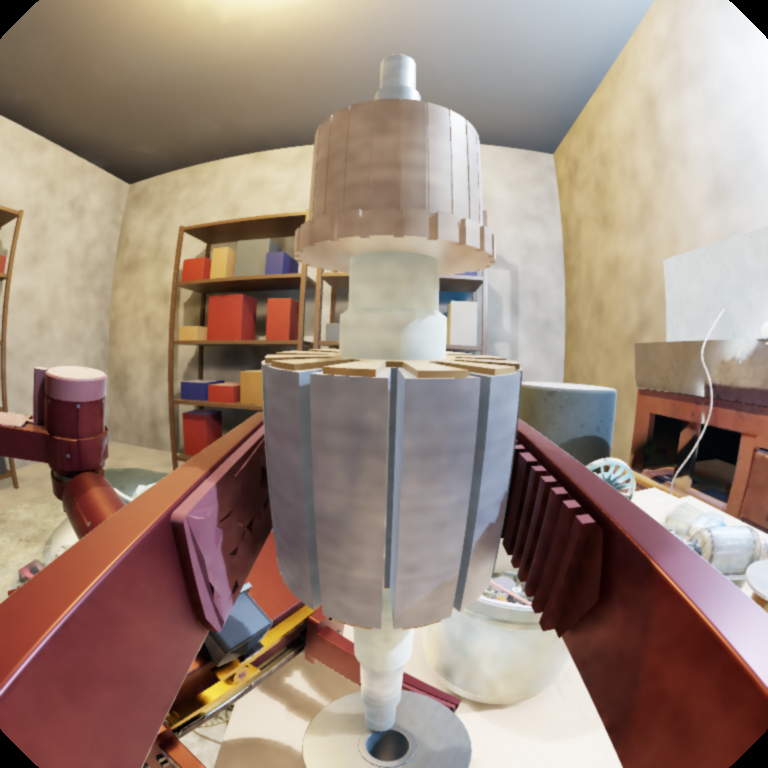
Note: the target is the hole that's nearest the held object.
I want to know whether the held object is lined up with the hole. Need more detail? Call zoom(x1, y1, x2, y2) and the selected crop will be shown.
zoom(300, 648, 420, 768)
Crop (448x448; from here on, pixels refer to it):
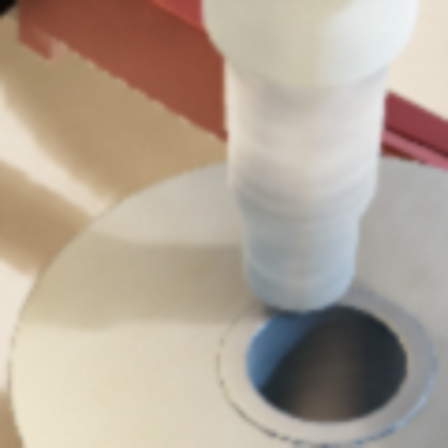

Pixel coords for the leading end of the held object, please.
[298, 273]

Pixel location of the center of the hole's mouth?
[326, 362]

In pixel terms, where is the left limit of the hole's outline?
[247, 356]

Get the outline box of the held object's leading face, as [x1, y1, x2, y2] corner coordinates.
[243, 231, 352, 315]

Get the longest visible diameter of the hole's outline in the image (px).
159 px

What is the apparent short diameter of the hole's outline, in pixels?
117 px

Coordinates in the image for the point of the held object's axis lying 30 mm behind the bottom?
[304, 116]

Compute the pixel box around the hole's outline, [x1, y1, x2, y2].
[247, 304, 406, 422]

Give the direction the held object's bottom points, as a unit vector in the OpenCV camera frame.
[-0.02, 0.99, 0.15]

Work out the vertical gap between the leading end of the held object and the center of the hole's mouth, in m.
0.0015 m

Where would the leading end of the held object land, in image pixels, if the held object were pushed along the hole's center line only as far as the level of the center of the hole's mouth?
[297, 280]

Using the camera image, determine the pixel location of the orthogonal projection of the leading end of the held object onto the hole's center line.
[327, 355]

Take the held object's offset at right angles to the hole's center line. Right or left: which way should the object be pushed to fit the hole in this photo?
It should be pushed to the right.

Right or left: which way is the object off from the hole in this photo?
It's off to the left.

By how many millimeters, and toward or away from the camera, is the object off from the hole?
9.7 mm away from the camera.

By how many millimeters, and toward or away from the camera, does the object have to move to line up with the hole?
9.7 mm toward the camera.

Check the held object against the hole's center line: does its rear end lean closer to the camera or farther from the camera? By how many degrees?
closer, 5°

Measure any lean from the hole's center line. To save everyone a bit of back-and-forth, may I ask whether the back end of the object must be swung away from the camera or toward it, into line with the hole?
Away

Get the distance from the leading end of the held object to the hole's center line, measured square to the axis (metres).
0.0102 m
